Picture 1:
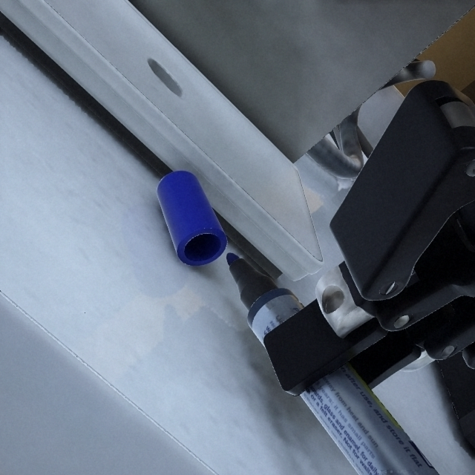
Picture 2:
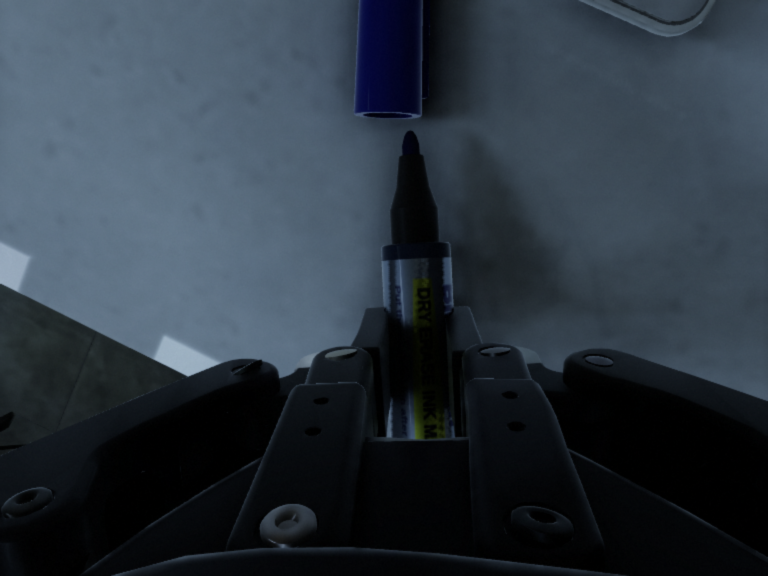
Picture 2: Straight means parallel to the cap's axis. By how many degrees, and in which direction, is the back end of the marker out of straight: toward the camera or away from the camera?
9.7°, toward the camera

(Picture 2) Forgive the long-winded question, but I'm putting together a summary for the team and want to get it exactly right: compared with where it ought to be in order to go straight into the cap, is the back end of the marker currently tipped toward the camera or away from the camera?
Toward

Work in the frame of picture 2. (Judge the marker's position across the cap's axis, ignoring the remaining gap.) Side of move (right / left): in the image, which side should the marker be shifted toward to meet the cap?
Left

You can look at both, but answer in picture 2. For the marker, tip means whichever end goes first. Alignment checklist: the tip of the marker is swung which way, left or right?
left

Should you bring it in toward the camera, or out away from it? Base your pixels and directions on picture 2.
Out away from it
